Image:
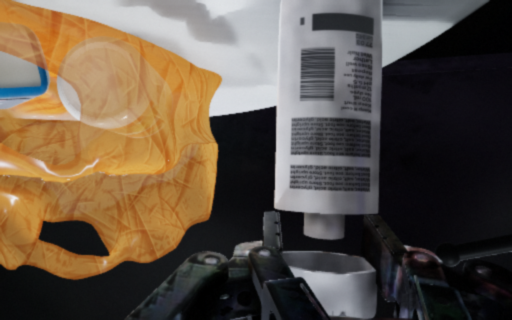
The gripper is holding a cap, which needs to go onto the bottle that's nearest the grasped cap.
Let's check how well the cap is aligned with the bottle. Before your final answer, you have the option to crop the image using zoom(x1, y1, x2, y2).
zoom(230, 170, 380, 320)
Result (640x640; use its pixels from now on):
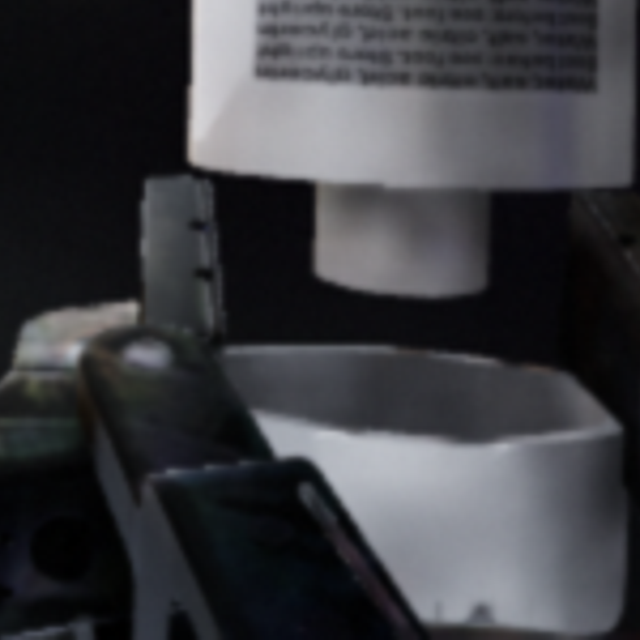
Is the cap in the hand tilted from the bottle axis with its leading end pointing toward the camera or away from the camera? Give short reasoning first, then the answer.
Leading end at [400, 387]
10 mm back along its center line: [395, 481]
If it were straight, that would be at [398, 483]
The difference has a component of 1.7 px away from the camera
At about 3.0 px/mm, that's 1.7 / 3.0 = 0.6 mm
Its rear end leans asin(0.6 / 10) = 3° that way, so its leading end points toward the camera
So: Toward
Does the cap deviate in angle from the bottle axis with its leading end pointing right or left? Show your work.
Leading end at [400, 387]
10 mm back along its center line: [395, 481]
If it were straight, that would be at [398, 483]
The difference has a component of 3.1 px left
At about 9.72 px/mm, that's 3.1 / 9.72 = 0.3 mm
Its rear end leans asin(0.3 / 10) = 2° that way, so its leading end points right
So: Right
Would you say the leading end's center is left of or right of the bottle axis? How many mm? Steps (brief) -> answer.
Leading end at [400, 387], bottle at [400, 279]
Gap along the axis ≈ 11.2 mm
Pushed straight on, it lands at [403, 280]
Its miss has a component of 3.4 px right
Scale that way ≈ 9.66 px/mm
Offset = 3.4 / 9.66 = 0.4 mm
So: 0.4 mm right
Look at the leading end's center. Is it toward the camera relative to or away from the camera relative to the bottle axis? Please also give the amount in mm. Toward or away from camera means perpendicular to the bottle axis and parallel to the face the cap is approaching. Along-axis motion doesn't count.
Hard to tell from this view: probably between 6.0 mm toward and 5.0 mm away. A closer look or another angle would help.
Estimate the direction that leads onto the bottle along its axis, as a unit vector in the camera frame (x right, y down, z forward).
[0.03, -1.00, 0.03]
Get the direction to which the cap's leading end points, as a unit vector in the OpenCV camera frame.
[0.05, -1.00, -0.03]
